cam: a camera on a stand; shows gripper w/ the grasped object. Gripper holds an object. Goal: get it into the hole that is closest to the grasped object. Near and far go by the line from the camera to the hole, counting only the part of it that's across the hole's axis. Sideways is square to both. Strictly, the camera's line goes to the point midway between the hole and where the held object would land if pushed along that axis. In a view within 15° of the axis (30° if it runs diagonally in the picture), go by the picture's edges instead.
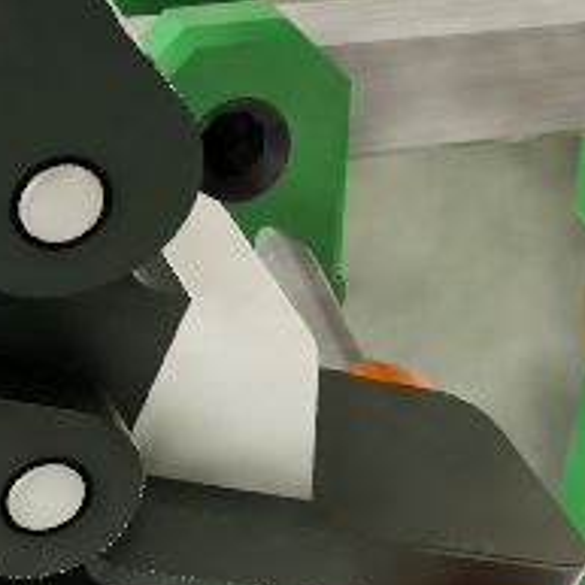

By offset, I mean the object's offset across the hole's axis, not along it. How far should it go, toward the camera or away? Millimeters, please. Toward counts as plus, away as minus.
+5.8 mm
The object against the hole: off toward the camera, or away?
away
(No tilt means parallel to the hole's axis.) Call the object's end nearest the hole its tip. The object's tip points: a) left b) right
b
